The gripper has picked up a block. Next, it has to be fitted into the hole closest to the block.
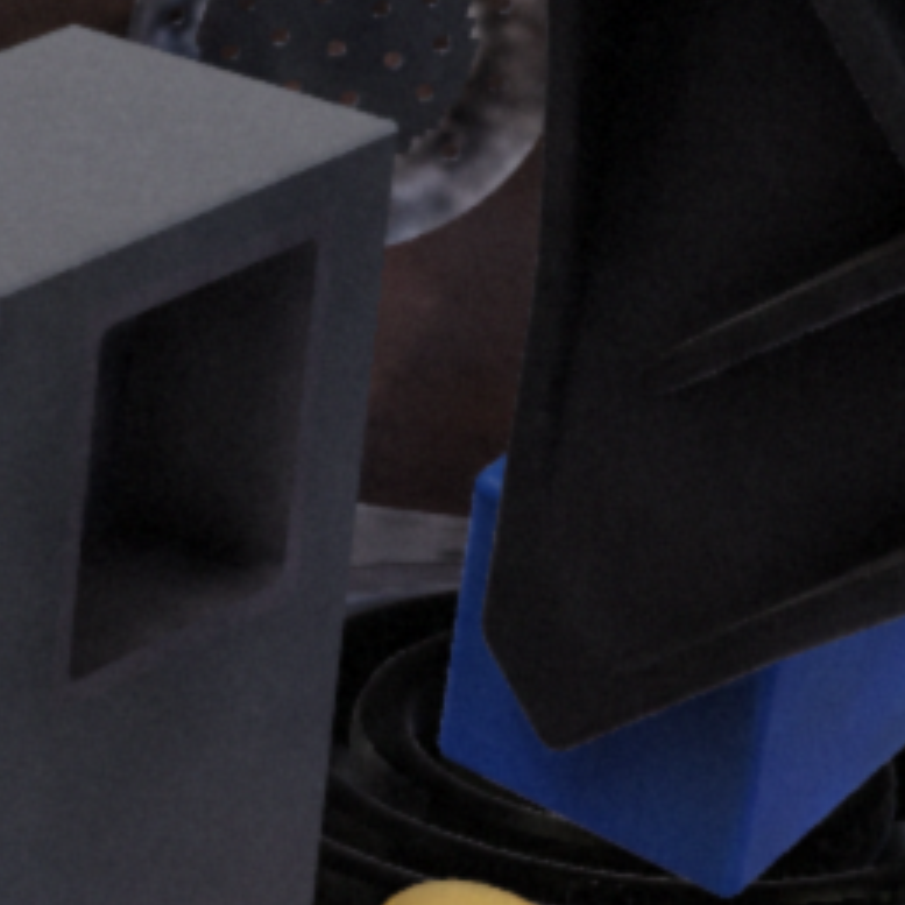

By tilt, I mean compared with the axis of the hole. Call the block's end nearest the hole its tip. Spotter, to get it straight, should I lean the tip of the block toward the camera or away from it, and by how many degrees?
Away from the camera, 4°
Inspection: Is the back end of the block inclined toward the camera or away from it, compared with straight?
The back end is inclined 4° away from the camera.
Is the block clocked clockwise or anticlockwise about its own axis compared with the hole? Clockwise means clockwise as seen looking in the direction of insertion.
Anticlockwise
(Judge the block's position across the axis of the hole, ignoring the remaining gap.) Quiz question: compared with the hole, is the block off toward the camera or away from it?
Toward it
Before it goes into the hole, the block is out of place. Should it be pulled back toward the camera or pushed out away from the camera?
Pushed out
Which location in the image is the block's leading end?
(551, 534)
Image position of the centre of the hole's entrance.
(194, 457)
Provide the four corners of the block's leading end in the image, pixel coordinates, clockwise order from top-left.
(469, 473), (671, 313), (628, 592), (429, 756)
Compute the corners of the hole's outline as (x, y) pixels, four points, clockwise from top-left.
(101, 329), (319, 234), (282, 579), (66, 685)
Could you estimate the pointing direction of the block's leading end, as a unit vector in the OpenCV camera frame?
[-0.81, -0.41, 0.42]
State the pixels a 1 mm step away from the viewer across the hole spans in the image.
5.8
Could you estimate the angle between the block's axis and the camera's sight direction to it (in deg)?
67
